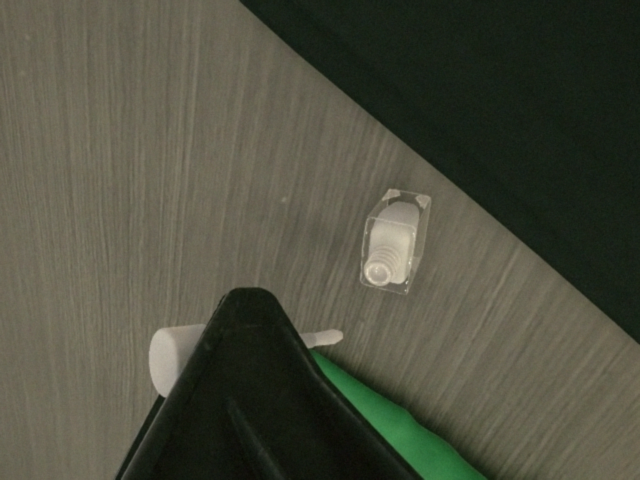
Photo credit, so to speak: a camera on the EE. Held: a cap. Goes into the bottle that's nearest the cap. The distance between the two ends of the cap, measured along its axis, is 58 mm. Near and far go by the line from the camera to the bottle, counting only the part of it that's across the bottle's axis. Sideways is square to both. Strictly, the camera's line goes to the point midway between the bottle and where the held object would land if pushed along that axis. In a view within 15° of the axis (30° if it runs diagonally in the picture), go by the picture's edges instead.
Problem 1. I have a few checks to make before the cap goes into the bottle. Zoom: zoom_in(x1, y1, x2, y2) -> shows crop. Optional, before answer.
zoom_in(260, 230, 450, 420)
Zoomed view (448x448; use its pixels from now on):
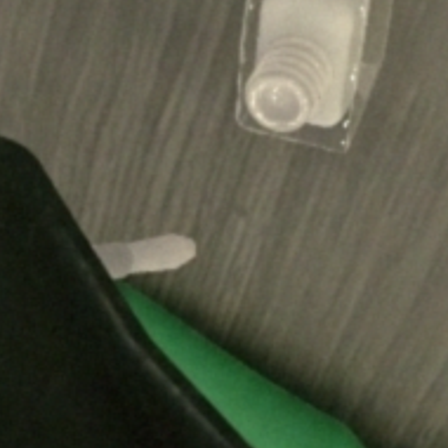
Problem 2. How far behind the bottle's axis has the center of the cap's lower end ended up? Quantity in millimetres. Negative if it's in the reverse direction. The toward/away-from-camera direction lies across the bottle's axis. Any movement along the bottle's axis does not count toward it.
-2
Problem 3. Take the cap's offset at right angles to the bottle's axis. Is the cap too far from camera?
No
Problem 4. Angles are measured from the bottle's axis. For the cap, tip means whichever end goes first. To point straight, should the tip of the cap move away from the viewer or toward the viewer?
toward
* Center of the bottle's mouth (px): (276, 105)
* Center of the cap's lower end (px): (190, 248)
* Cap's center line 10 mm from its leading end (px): (132, 257)
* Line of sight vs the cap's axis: 47 degrees
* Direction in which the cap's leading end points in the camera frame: [0.75, 0.01, 0.67]
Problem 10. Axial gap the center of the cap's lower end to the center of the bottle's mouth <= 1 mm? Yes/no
No
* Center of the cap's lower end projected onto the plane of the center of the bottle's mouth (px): (277, 95)
